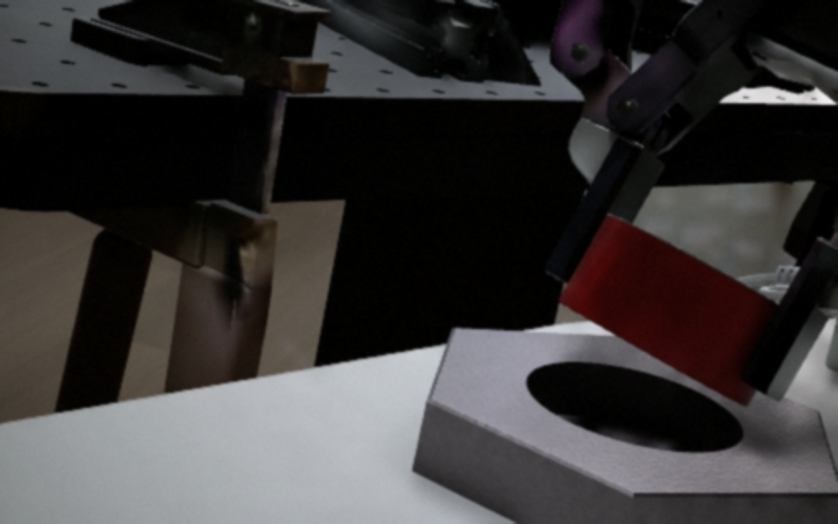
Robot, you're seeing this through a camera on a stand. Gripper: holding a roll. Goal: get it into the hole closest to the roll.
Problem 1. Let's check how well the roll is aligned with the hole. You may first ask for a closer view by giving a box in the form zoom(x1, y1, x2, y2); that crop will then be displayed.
zoom(400, 94, 830, 524)
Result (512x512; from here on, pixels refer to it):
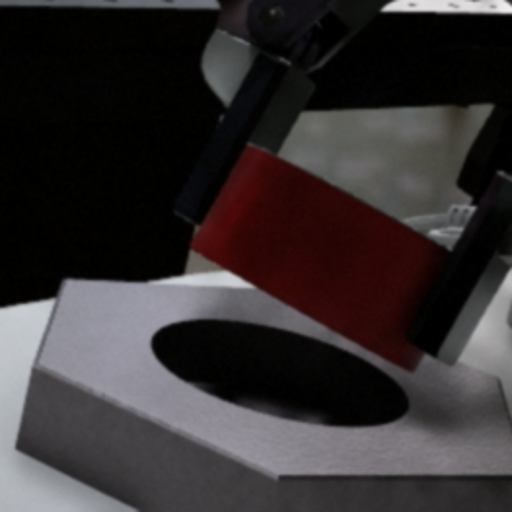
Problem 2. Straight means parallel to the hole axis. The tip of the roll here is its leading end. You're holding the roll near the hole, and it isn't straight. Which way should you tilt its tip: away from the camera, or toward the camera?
away
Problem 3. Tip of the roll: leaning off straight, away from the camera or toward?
Toward
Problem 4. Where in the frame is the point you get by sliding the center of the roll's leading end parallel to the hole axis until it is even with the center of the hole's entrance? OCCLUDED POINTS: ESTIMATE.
(284, 371)
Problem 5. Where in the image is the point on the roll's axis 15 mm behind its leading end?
(336, 246)
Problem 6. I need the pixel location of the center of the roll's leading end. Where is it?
(299, 310)
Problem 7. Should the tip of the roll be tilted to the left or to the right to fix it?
The tip should be tilted to the right.
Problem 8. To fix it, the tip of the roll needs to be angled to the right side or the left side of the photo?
It needs to be angled to the right side.
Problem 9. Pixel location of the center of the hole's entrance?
(279, 370)
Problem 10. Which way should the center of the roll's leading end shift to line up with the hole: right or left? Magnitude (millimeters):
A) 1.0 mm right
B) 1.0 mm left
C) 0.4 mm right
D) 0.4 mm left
B
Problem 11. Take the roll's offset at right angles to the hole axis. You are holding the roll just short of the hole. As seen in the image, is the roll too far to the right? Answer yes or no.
Yes
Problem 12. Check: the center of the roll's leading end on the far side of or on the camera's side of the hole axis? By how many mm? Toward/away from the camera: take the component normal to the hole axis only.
0.4 mm to the far side
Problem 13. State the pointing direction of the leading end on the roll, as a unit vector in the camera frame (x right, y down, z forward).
[-0.49, 0.87, 0.03]
